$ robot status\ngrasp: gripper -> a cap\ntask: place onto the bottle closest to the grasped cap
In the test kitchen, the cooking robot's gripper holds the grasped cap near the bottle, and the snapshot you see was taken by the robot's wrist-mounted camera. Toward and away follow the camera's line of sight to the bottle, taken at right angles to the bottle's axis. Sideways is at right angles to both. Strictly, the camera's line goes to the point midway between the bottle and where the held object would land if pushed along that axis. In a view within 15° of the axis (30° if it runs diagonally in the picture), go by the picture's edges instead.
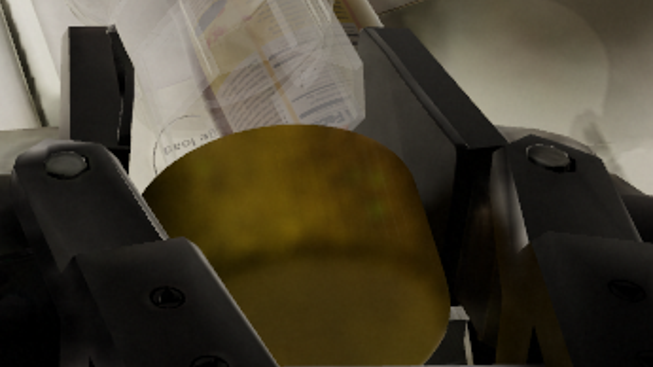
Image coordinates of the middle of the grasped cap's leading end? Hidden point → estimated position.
(273, 219)
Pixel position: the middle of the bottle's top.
(265, 123)
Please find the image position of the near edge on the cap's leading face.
(234, 129)
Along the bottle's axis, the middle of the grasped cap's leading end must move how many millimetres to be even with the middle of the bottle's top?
14 mm
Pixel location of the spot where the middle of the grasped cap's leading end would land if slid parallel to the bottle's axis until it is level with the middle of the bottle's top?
(235, 132)
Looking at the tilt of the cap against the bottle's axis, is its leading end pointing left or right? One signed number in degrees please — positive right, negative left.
+9
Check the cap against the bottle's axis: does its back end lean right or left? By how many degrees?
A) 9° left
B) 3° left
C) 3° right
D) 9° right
A
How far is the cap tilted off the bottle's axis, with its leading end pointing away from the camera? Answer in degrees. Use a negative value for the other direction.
+6
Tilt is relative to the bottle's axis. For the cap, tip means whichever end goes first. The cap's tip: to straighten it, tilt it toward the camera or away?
Toward, by 6°.
